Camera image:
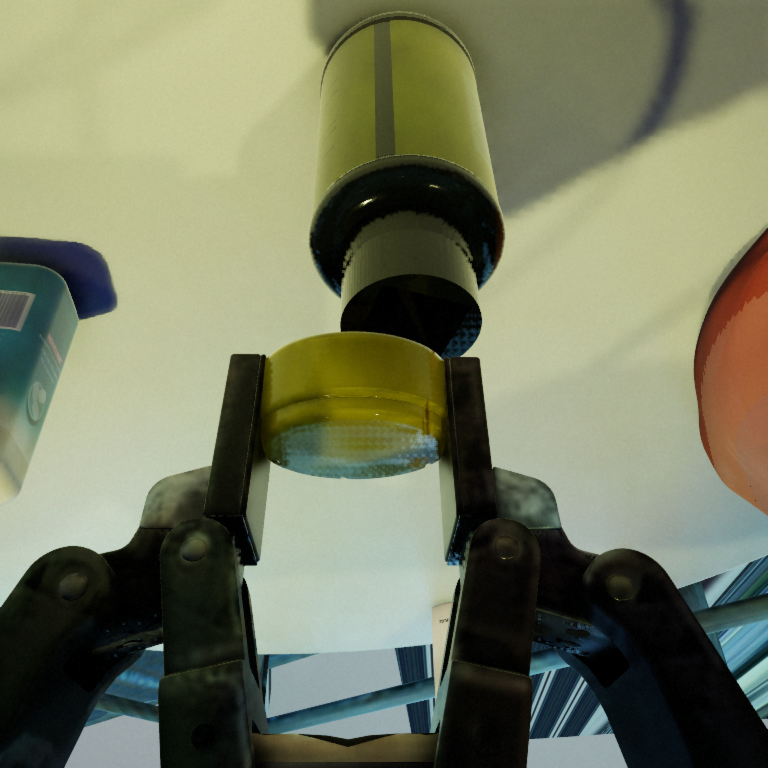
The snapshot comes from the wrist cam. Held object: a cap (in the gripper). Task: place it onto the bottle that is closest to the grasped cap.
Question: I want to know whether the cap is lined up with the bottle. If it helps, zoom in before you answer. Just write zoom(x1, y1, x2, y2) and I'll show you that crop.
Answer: zoom(150, 200, 530, 580)
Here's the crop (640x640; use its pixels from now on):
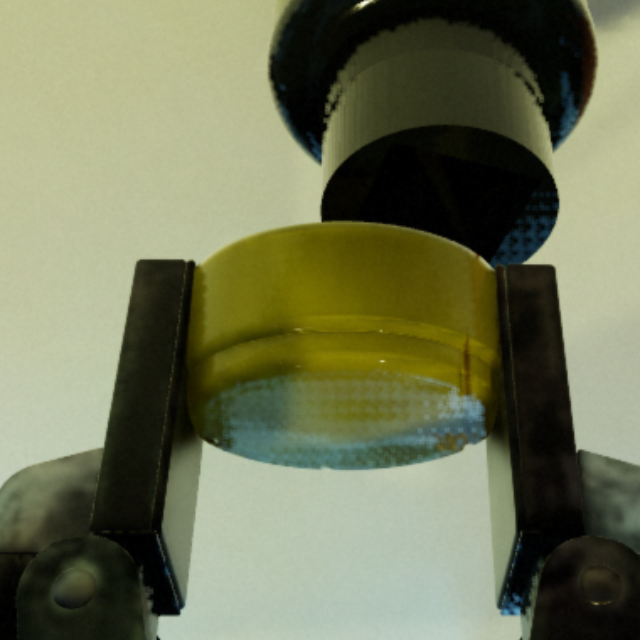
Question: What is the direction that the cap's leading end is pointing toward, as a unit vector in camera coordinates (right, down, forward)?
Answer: [-0.01, -0.91, 0.42]
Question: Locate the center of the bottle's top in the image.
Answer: (439, 213)
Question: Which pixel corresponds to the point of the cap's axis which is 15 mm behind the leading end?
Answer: (344, 408)
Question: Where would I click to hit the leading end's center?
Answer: (344, 298)
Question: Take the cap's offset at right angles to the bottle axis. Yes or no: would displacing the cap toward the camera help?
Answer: No
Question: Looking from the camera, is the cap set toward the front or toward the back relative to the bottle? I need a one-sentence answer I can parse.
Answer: It is set toward the front.
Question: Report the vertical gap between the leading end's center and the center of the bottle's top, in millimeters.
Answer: 15.3 mm
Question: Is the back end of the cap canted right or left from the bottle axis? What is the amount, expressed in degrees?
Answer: 0 degrees
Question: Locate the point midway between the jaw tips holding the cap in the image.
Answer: (345, 303)
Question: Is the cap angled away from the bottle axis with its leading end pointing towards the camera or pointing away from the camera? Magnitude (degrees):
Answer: towards, 13 degrees
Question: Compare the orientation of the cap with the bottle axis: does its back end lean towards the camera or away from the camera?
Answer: away
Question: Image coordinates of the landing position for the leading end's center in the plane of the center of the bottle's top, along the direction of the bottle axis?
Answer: (346, 210)
